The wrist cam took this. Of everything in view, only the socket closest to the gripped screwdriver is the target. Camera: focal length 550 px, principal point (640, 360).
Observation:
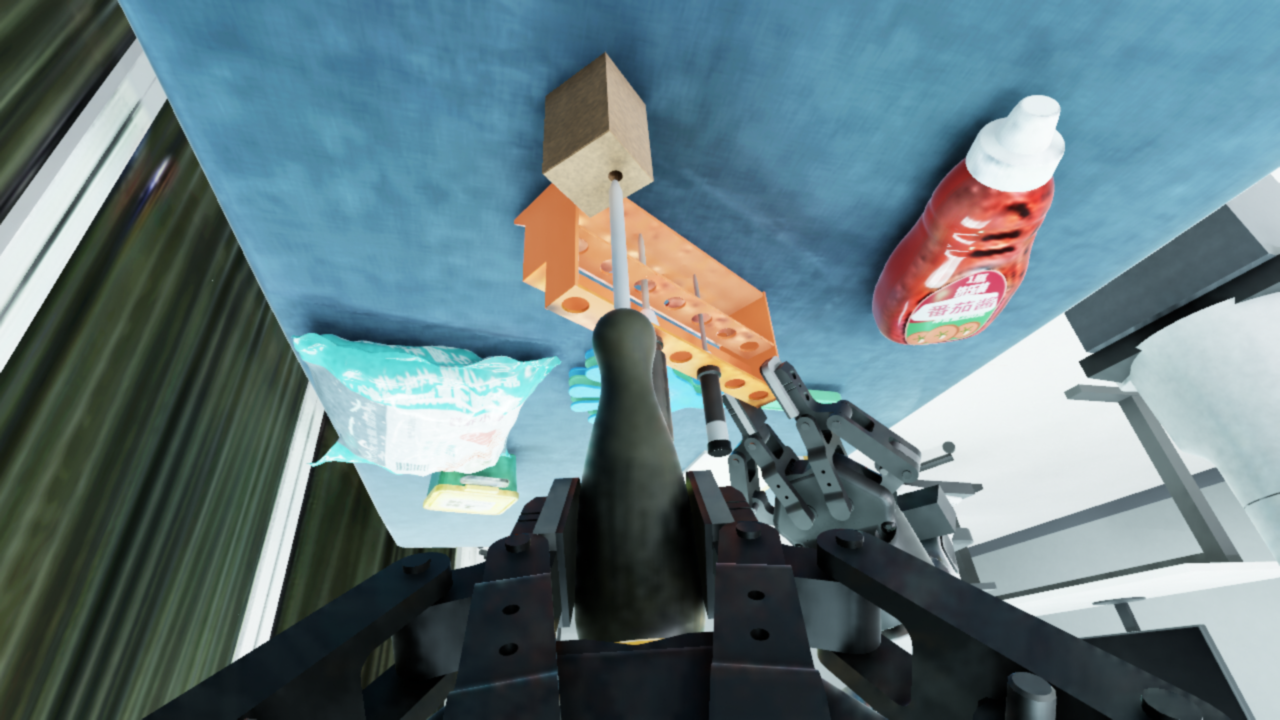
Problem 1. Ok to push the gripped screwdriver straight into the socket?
Not yet. Swing the gripped screwdriver's rear end 6° away from the camera, pivoting on its leading end. Then slide it straight in.
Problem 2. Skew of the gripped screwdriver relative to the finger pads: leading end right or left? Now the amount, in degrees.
left, 1°
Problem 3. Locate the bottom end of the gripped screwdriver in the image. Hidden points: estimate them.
(614, 182)
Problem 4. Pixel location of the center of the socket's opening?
(615, 176)
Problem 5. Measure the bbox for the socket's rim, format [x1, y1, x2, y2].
[608, 170, 622, 182]
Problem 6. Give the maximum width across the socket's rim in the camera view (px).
15 px
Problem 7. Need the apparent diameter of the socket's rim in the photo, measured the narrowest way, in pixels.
12 px
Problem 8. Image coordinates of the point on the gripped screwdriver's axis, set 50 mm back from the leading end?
(619, 263)
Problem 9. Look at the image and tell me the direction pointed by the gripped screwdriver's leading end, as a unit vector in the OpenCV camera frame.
[-0.06, -0.80, 0.60]
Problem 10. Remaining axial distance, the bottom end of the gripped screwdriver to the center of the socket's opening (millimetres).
4 mm
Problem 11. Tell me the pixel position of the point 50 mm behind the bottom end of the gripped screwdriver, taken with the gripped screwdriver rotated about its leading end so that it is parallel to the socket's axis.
(619, 272)
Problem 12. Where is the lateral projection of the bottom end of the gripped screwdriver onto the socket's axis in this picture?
(615, 182)
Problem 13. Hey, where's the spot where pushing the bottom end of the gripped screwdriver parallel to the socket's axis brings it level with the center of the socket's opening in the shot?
(614, 175)
